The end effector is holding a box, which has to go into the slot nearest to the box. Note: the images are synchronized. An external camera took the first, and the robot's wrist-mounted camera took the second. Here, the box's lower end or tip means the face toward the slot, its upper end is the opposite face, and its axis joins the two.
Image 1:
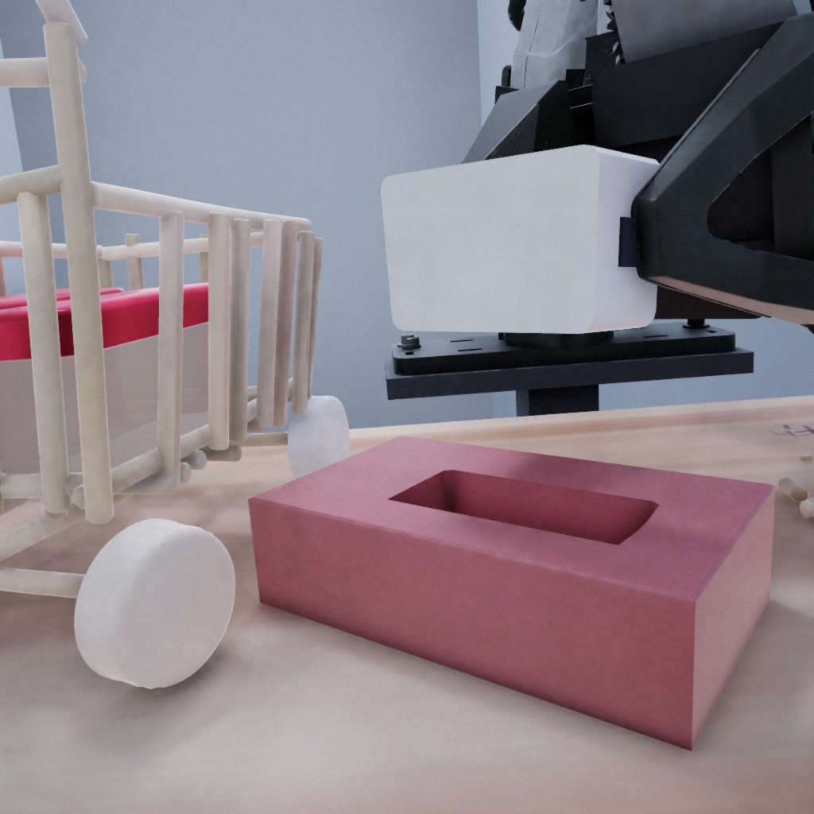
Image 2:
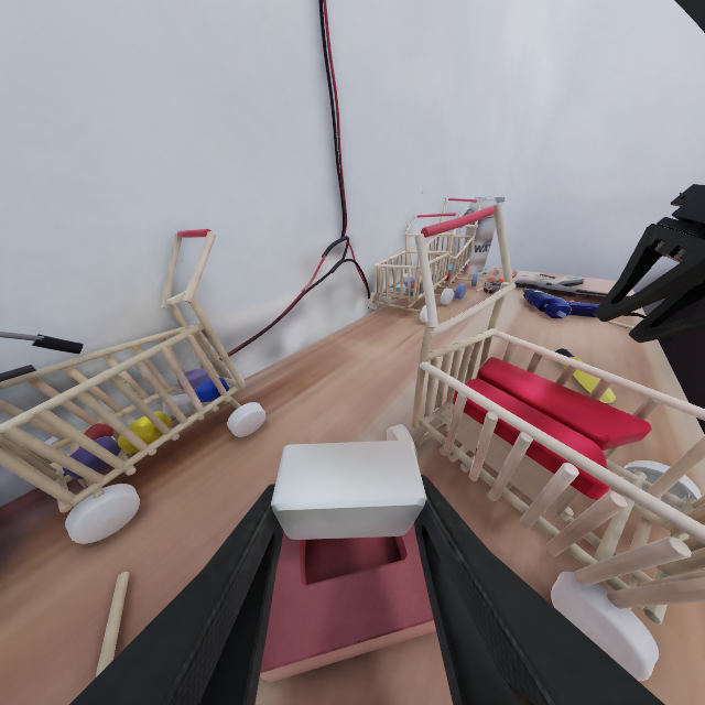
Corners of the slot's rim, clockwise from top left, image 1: (386, 499), (447, 468), (665, 503), (622, 546)
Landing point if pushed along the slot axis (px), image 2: (351, 542)
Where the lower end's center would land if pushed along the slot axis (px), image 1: (519, 500)
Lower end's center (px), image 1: (514, 331)
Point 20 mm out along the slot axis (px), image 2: (349, 524)
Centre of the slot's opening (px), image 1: (520, 501)
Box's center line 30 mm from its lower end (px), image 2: (346, 472)
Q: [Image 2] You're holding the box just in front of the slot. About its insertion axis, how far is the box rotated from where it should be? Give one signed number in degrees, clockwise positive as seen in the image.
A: +9°
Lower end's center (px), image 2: (348, 507)
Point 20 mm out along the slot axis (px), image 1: (517, 408)
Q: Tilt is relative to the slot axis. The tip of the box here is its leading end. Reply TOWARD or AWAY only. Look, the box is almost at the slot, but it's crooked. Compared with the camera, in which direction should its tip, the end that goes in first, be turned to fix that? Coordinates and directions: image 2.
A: TOWARD
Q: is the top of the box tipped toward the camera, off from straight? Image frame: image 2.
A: yes
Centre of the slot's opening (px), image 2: (351, 542)
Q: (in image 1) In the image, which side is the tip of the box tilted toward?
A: Left
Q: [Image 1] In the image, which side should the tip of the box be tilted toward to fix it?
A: Right
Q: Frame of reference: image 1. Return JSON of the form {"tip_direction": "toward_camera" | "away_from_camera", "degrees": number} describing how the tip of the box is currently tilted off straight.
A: {"tip_direction": "toward_camera", "degrees": 4}
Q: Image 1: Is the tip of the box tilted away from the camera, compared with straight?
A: No
